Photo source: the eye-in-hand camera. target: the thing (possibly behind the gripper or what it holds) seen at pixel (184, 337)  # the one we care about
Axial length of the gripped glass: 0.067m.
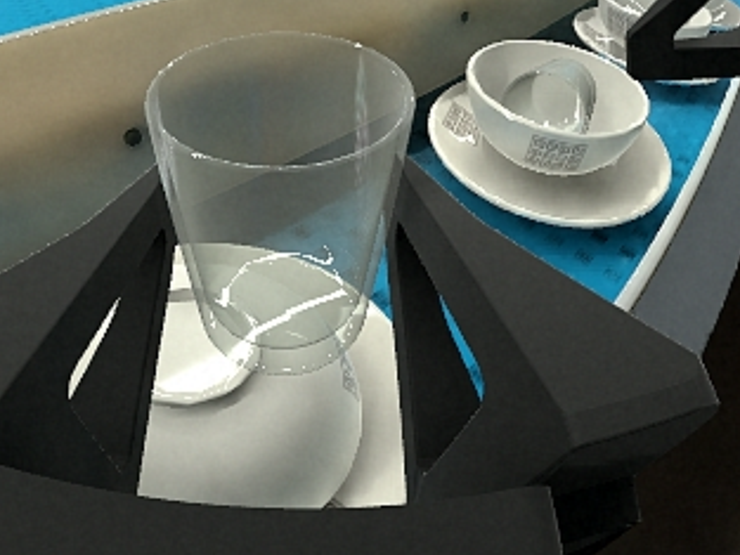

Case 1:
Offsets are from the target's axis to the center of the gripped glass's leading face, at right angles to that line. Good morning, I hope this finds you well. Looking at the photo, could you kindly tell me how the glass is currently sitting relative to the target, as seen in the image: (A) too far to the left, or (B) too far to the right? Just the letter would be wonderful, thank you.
B
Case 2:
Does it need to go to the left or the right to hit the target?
left
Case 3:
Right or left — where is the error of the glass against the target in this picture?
Right
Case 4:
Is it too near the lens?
Yes
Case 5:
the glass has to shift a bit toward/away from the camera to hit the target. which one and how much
away, 10.9 mm
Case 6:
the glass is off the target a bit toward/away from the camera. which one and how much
toward, 10.9 mm
